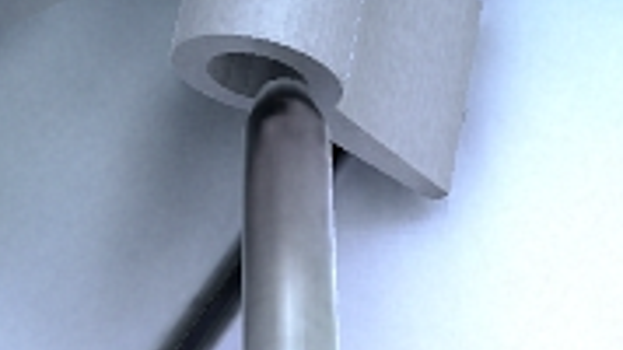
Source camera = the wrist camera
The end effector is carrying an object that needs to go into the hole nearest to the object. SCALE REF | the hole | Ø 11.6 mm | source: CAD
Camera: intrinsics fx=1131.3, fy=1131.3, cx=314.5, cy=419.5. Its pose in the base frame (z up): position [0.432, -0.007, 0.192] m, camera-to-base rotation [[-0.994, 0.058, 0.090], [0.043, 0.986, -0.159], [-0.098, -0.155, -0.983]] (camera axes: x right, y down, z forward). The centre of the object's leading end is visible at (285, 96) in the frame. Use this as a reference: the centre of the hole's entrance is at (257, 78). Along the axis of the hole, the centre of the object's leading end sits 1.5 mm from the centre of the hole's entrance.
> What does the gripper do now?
Tilt the object's rear end 9° to the left and 19° further from the camera, pivoting on its leading end. Shift the object 3.4 mm to the left. Then push it straight in.

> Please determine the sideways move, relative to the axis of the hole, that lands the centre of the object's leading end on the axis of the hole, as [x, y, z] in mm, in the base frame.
[3.3, -0.8, 0.5]

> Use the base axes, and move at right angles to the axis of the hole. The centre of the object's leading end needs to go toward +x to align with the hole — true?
yes

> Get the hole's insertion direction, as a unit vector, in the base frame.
[-0.22, -0.97, 0.00]

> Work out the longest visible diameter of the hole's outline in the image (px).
105 px

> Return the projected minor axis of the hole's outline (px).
44 px

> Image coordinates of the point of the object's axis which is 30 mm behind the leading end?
(290, 332)

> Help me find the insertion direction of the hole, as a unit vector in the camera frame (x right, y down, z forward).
[0.18, -0.97, 0.14]

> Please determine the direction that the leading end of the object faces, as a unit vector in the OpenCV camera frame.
[-0.03, -0.91, 0.42]

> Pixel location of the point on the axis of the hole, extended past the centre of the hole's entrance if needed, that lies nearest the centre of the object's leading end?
(254, 90)

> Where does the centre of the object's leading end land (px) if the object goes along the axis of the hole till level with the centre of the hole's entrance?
(287, 84)
